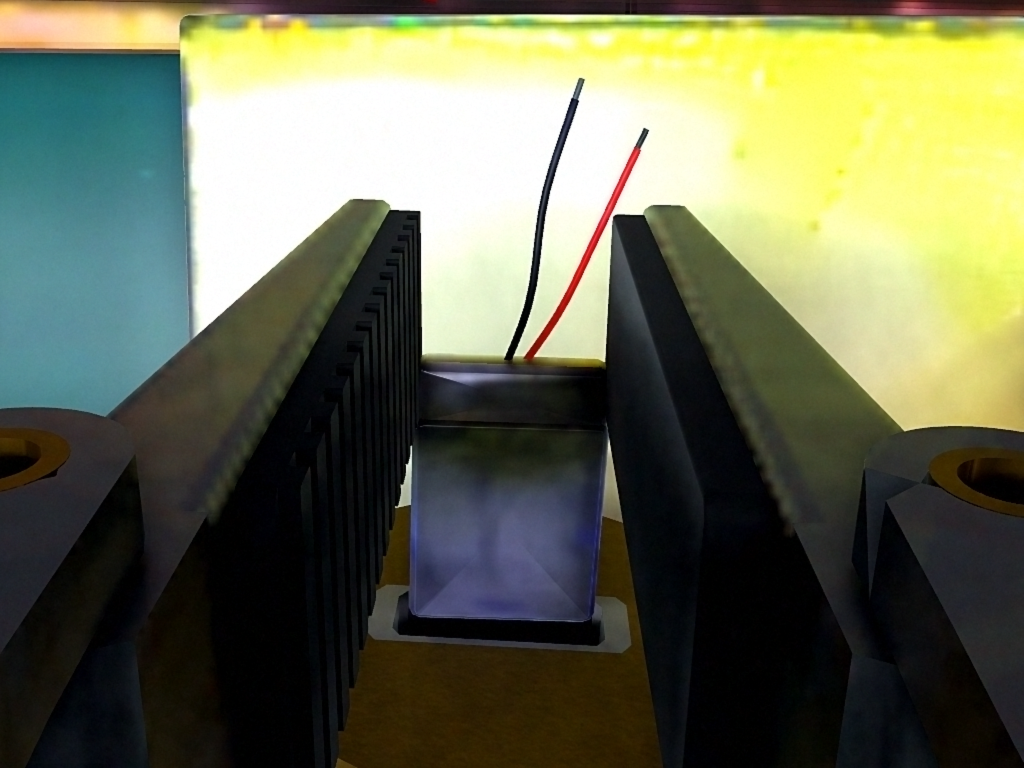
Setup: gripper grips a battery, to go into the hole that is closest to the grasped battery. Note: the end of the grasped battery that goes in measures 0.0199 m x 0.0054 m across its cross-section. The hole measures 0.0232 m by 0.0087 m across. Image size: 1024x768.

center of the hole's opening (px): (499, 617)
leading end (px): (501, 609)
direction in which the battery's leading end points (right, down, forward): [-0.05, 0.93, 0.35]
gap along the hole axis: 2.0 mm
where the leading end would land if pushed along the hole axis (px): (500, 625)

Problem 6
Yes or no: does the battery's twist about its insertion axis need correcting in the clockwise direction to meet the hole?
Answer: Yes

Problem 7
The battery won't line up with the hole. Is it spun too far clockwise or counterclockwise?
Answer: It's spun 2° too far counterclockwise.

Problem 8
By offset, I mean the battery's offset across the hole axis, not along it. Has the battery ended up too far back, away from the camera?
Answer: No

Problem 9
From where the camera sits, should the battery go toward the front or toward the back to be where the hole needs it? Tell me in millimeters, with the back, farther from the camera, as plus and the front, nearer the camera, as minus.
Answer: +1.5 mm

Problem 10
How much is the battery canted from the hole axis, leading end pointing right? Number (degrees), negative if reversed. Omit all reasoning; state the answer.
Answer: 0

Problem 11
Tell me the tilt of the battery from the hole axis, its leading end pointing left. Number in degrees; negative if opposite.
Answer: 0

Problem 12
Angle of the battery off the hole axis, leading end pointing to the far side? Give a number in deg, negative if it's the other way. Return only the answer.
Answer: -1

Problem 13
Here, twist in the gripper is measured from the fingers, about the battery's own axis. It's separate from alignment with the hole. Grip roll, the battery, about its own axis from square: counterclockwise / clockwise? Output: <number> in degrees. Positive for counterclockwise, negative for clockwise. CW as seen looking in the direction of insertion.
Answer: 2
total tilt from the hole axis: 1°
